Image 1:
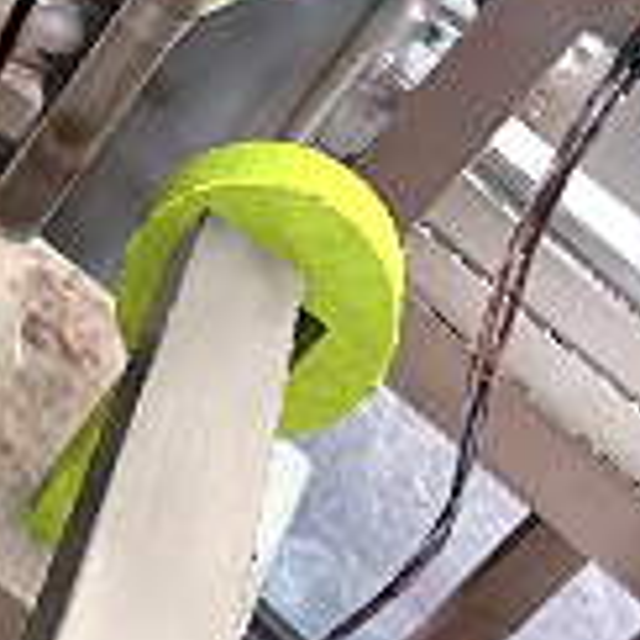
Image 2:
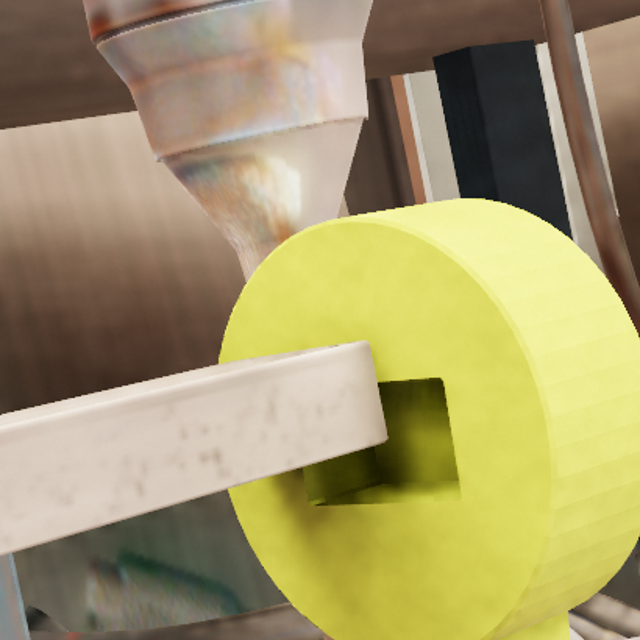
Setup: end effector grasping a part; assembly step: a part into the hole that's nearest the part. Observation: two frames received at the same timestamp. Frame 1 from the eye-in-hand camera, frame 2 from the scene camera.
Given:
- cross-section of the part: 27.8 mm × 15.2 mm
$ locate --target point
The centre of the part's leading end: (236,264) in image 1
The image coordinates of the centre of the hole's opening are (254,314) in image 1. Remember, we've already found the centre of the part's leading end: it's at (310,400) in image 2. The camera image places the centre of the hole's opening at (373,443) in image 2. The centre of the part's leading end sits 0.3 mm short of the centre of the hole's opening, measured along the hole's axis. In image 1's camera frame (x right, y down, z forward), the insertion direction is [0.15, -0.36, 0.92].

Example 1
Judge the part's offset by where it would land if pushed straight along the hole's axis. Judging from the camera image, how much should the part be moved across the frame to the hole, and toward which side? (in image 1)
7 mm toward the right

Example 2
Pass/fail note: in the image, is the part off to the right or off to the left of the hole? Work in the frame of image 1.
Off to the left

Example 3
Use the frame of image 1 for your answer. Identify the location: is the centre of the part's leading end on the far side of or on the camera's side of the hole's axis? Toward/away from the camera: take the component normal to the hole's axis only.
camera's side

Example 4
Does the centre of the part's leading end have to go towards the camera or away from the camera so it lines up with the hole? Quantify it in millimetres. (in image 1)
11 mm away

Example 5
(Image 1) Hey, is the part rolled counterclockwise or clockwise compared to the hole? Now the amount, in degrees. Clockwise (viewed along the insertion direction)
3° counterclockwise

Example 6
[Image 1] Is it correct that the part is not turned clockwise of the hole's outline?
Yes

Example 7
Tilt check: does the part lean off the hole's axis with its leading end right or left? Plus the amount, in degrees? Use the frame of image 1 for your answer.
1° left

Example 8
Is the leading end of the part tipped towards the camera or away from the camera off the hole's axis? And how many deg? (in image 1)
0°

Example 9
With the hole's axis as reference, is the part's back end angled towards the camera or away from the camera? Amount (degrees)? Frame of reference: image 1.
0°
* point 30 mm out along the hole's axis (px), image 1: (237,378)
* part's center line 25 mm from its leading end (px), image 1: (222,315)
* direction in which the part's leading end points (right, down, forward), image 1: [0.14, -0.37, 0.92]
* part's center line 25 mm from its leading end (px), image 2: (189,431)
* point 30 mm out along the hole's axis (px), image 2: (226,486)
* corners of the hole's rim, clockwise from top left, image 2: (289,388), (443,376), (462,500), (308,506)
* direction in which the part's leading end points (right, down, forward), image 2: [0.58, -0.14, 0.81]
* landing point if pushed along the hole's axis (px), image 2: (311,399)
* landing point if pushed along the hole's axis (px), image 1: (237,264)

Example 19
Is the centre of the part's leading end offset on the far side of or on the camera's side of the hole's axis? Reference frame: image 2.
far side

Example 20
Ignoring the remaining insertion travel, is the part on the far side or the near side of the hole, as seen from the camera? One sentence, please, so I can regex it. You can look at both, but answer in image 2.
It is on the far side.
